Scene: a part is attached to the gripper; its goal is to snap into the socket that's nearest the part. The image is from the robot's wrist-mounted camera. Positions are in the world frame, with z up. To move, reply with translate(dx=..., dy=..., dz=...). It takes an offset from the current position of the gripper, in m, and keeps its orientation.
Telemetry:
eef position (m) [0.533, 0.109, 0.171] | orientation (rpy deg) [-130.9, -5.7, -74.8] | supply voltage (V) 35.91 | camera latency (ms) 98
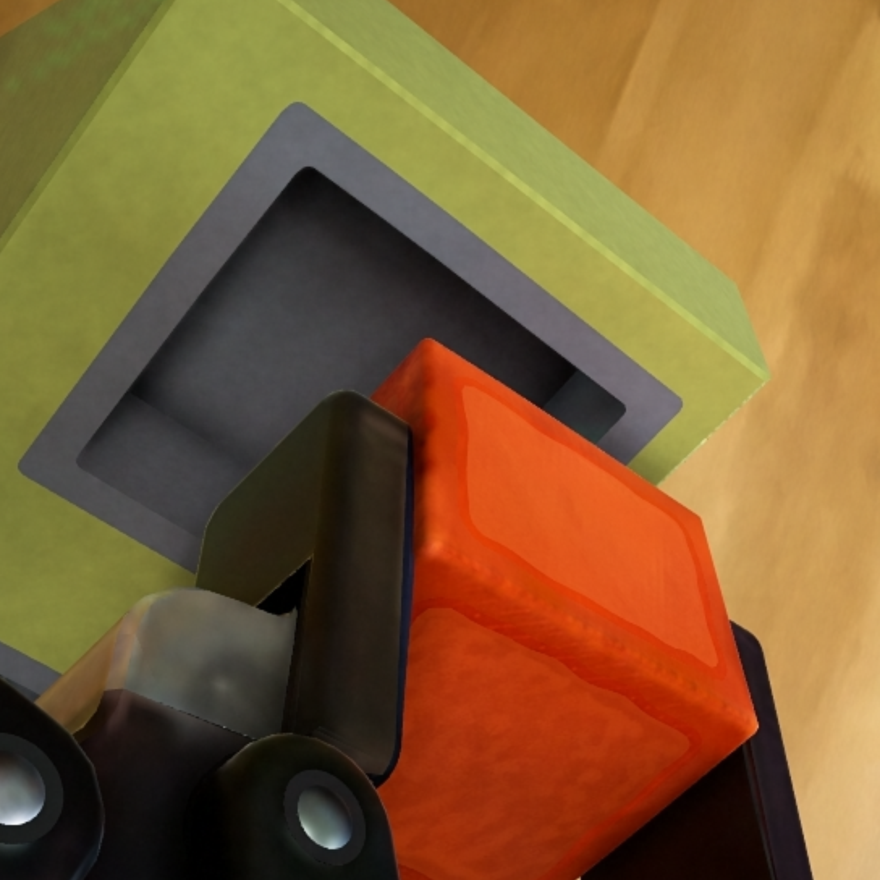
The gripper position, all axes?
[0.533, 0.109, 0.171]
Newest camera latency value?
98 ms
